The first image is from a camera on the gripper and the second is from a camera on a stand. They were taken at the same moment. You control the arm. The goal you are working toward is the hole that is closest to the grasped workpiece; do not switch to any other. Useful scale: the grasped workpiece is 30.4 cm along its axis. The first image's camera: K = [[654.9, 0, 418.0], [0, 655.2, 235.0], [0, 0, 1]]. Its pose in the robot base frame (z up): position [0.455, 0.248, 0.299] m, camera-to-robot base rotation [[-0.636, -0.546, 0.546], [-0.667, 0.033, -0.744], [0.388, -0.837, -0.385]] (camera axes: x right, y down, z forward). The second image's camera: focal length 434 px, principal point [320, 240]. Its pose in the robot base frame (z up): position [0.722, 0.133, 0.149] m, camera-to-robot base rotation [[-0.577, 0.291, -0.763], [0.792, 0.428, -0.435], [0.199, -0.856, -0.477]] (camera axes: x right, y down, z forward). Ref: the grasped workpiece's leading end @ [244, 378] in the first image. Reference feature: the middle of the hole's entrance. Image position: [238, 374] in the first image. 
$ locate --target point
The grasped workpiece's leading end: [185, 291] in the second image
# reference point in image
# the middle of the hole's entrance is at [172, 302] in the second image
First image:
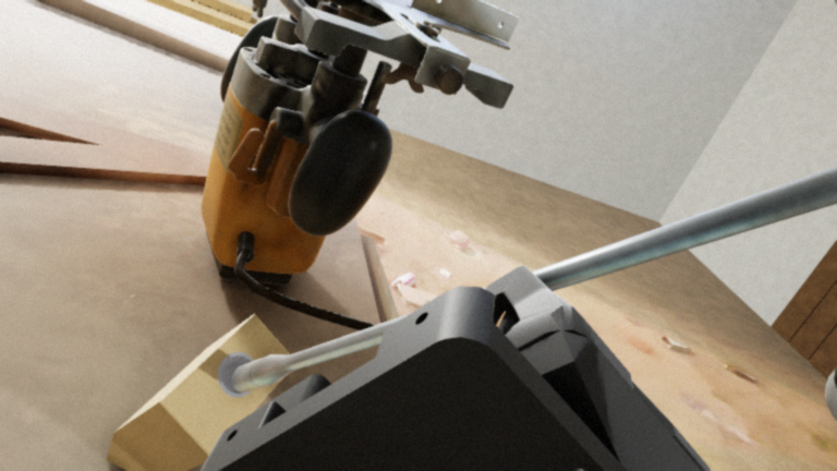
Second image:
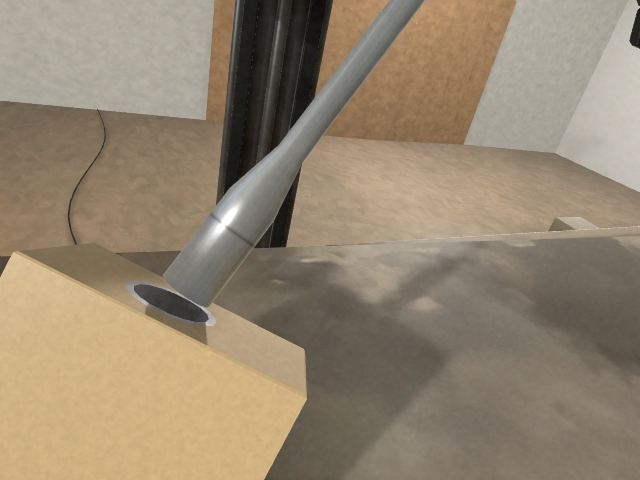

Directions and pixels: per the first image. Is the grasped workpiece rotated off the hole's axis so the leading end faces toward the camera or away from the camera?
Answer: away

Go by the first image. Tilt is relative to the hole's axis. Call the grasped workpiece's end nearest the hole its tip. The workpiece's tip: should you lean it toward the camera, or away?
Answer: toward

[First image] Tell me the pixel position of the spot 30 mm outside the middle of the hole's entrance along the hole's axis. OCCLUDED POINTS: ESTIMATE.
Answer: [268, 355]

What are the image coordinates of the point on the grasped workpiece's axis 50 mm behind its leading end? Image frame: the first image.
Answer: [294, 360]

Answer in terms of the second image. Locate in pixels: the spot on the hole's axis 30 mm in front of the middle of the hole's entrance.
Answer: [224, 203]

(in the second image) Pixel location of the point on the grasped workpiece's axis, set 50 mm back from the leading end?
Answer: [291, 145]

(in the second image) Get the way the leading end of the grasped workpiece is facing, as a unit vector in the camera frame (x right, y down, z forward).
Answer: [-0.57, 0.82, -0.07]

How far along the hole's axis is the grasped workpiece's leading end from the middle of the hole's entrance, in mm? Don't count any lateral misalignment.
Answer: 3 mm

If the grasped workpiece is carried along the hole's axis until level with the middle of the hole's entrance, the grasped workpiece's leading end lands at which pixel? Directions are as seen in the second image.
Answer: [180, 302]

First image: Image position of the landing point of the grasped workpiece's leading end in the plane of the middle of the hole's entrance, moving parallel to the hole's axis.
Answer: [241, 380]
